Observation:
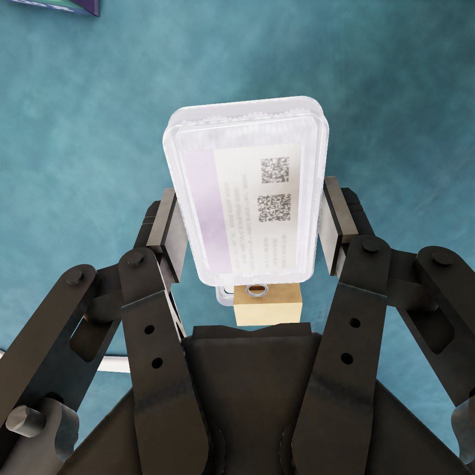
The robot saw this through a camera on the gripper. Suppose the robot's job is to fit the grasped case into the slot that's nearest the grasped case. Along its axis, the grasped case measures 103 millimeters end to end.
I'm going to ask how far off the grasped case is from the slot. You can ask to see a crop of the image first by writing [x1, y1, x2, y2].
[210, 220, 310, 320]
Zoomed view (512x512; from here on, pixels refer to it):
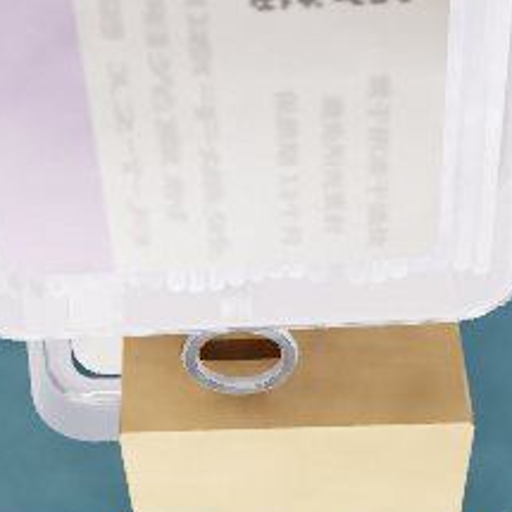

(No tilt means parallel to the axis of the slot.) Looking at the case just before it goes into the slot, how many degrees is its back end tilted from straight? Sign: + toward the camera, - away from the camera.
-7°

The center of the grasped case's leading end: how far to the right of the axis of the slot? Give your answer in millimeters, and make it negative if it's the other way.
0.3

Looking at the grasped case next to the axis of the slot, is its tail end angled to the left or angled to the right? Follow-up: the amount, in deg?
1° left

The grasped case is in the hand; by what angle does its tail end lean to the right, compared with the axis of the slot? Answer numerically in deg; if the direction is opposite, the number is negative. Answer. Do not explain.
-1

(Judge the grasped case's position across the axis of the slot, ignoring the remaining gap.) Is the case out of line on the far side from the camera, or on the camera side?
On the camera side, 6.2 mm.

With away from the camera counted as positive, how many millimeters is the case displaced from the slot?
-6.2 mm

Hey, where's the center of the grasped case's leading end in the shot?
[243, 391]

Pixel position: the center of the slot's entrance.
[238, 349]

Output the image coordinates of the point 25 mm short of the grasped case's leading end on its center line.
[230, 237]

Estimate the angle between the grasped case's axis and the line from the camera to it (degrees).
38

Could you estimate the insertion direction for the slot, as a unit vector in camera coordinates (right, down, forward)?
[0.08, 0.67, 0.74]

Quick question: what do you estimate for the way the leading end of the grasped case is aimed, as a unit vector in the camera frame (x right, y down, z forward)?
[0.10, 0.75, 0.65]

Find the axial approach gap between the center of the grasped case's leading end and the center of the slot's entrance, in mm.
1.2

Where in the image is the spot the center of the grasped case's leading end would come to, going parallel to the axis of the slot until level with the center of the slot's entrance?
[243, 396]
